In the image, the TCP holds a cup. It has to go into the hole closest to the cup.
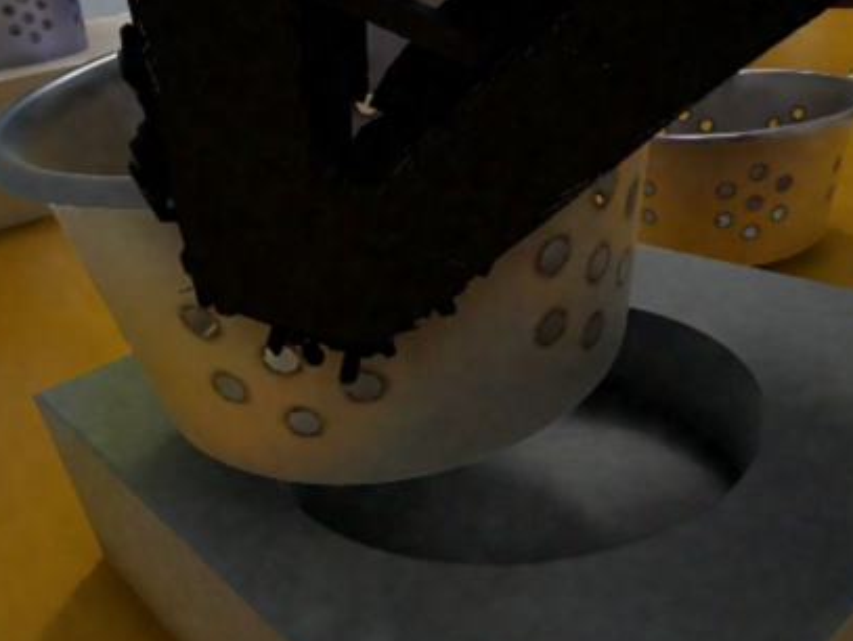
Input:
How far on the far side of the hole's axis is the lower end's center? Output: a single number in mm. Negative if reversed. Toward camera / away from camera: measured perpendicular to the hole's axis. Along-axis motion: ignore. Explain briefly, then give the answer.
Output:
Lower end at [391, 341], hole at [506, 400]
Gap along the axis ≈ 8.6 mm
Pushed straight in, it lands at [400, 397]
Its miss has a component of 15.8 px farther from the camera
Scale that way ≈ 3.77 px/mm
Offset = 15.8 / 3.77 = 4.2 mm
Answer: +4.2
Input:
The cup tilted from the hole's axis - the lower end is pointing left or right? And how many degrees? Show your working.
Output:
Lower end at [391, 341]
10 mm back along its center line: [378, 273]
If it were straight, that would be at [379, 270]
The difference has a component of 1.5 px left
At about 7.98 px/mm, that's 1.5 / 7.98 = 0.2 mm
Its upper end leans asin(0.2 / 10) = 1° that way, so its lower end points right
Answer: 1° right
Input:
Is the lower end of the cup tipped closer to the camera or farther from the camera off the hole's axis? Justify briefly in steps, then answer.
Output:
If it were straight, the cup would be seen about 64° from end-on
It's seen about 59° from end-on
Its upper end leans 64 - 59 = 5° closer to the camera, so its lower end points farther from the camera
Answer: Farther
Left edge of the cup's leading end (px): [174, 374]
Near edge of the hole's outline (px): [544, 562]
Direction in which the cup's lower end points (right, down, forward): [0.15, 0.79, 0.60]
